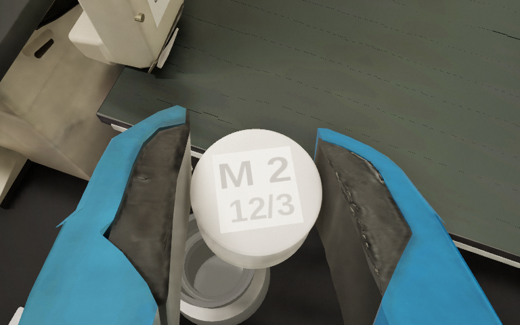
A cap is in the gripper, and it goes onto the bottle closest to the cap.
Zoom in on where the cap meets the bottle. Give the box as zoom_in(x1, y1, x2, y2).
zoom_in(80, 5, 400, 325)
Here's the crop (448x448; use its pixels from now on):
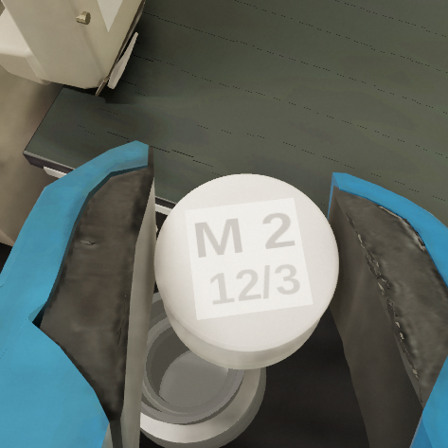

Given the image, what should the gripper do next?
Move the cap 16.4 mm left and 15.4 mm down in the image. Then push it straight on.
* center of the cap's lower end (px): [244, 286]
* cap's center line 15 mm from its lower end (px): [245, 271]
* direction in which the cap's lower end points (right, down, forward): [-0.04, 0.35, 0.94]

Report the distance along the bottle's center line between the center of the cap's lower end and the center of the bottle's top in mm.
Can't tell exactly from nearly end-on: probably 0 to 15 mm. A side view would settle it.
